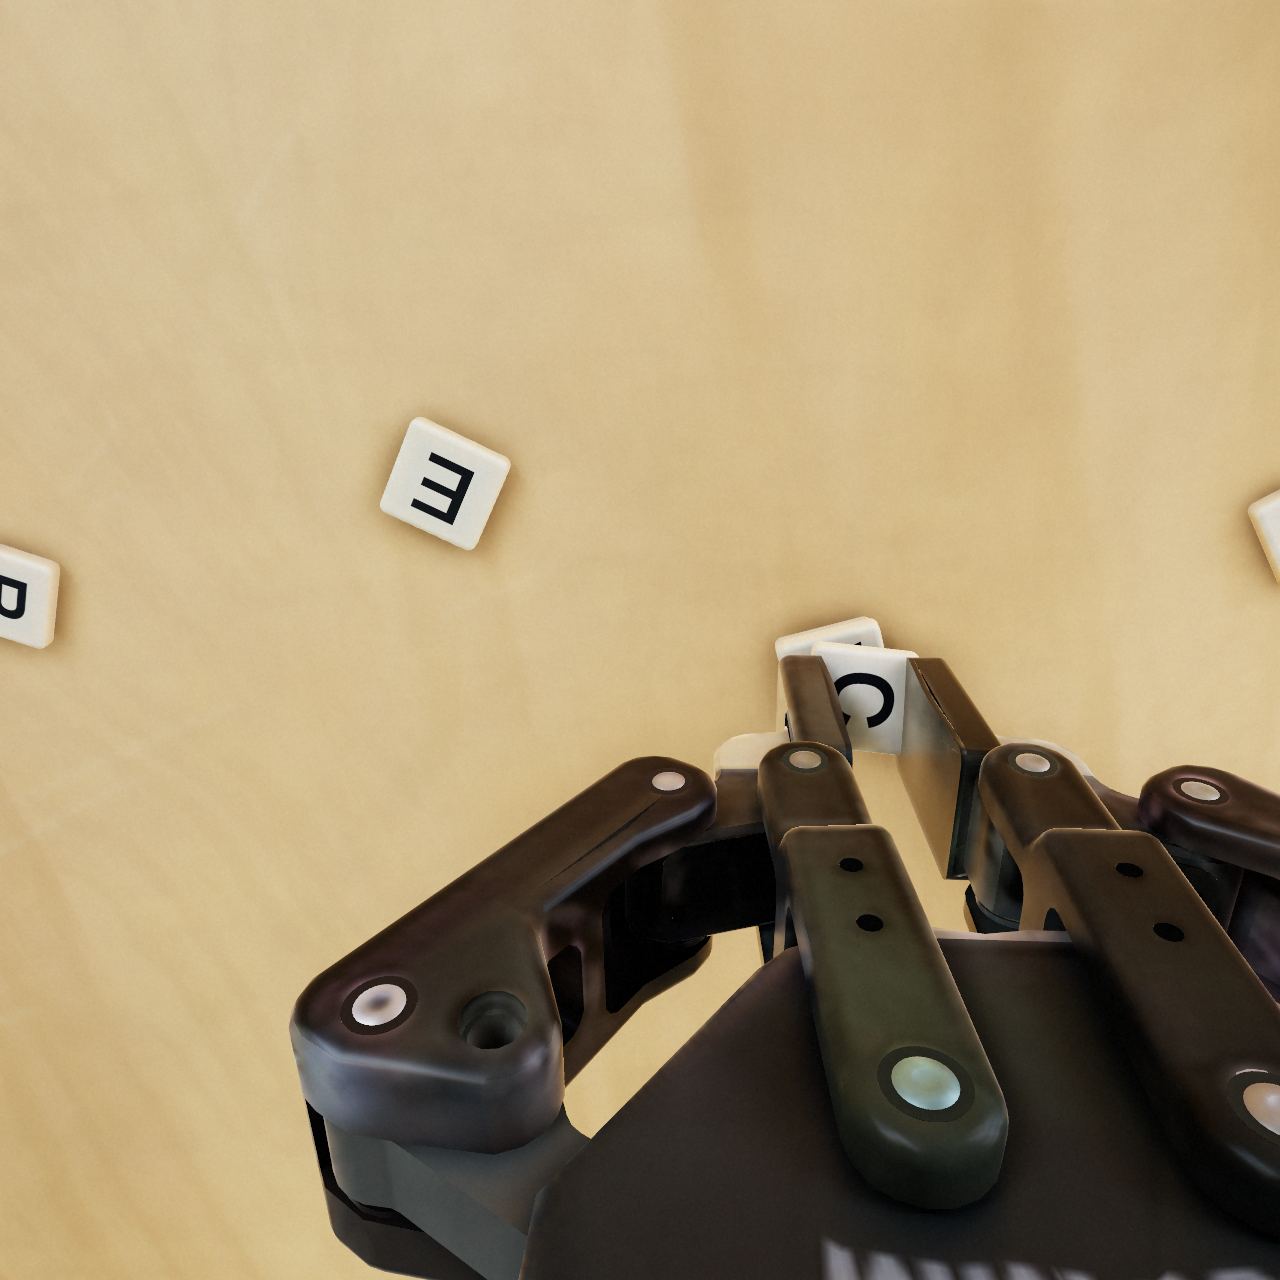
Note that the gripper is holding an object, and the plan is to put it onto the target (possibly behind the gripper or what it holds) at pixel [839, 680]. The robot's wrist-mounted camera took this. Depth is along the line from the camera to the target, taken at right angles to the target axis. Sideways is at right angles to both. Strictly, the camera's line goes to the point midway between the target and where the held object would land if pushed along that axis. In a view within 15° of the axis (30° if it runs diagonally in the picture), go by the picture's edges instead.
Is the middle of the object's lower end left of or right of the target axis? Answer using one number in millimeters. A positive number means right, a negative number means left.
2.2

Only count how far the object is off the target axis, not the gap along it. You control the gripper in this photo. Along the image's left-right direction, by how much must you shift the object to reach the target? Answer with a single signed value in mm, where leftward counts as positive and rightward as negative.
+2.2 mm

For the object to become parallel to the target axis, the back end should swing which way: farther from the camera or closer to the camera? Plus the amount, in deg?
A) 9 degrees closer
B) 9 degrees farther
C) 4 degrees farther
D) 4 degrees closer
B

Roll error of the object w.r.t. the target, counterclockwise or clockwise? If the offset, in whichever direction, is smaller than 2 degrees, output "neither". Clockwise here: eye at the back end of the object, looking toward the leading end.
clockwise

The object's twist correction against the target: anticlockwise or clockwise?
The twist correction is anticlockwise.

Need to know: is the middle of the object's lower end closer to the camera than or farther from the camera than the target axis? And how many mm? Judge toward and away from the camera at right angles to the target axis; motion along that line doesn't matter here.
closer, 0.3 mm

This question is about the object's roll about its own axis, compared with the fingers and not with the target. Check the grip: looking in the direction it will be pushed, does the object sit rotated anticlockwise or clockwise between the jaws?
It sits rotated clockwise between the jaws.

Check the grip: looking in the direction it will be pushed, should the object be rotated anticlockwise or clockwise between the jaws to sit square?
It should be rotated anticlockwise between the jaws.

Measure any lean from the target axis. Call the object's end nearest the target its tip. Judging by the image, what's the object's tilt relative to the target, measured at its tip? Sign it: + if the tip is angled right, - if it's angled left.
-3°

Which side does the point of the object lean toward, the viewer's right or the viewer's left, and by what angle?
The viewer's left, 3°
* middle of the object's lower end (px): x=856, y=694
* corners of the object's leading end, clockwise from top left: x=812, y=638, x=918, y=650, x=899, y=749, x=797, y=737
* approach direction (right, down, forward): [0.05, -0.42, 0.91]
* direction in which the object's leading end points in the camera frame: [0.05, -0.26, 0.96]
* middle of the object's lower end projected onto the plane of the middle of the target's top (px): x=850, y=675
